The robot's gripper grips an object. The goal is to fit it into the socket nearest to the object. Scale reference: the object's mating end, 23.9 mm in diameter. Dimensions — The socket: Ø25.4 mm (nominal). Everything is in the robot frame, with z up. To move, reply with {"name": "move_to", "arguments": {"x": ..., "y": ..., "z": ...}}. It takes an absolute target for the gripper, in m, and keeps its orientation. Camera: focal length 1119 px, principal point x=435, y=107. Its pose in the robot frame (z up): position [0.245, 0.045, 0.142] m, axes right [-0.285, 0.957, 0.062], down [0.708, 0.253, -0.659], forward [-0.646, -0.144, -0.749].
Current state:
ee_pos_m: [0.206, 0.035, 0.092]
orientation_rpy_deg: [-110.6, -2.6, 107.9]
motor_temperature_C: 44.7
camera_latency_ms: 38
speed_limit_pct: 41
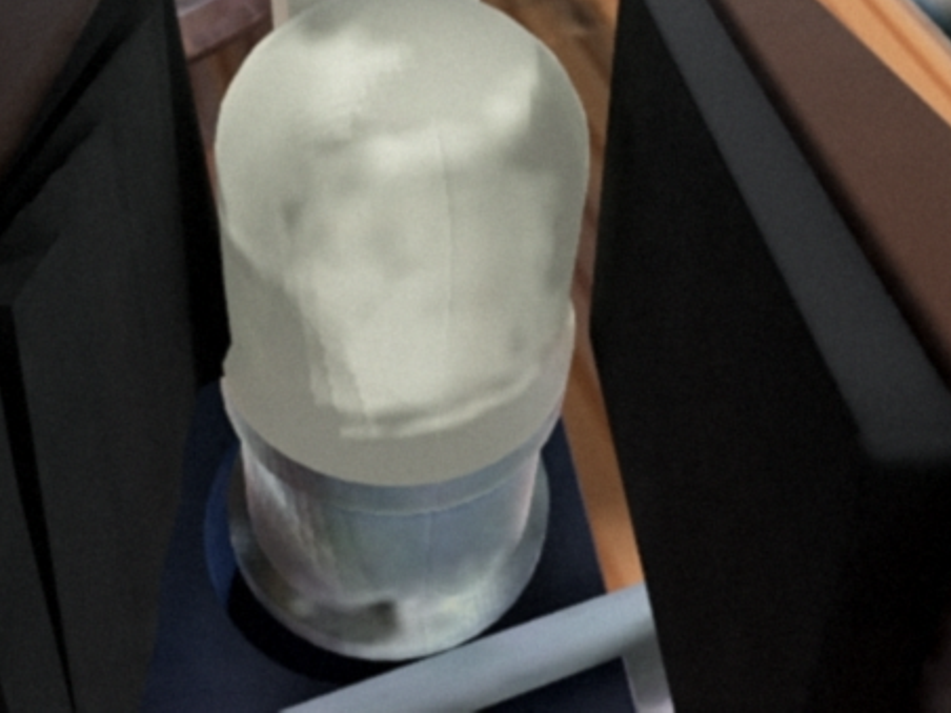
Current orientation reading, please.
[-110.6, -2.6, 107.9]
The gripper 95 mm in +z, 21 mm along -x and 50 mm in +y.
{"name": "move_to", "arguments": {"x": 0.185, "y": 0.085, "z": 0.187}}
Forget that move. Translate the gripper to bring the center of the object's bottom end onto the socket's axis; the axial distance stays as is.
{"name": "move_to", "arguments": {"x": 0.205, "y": 0.033, "z": 0.092}}
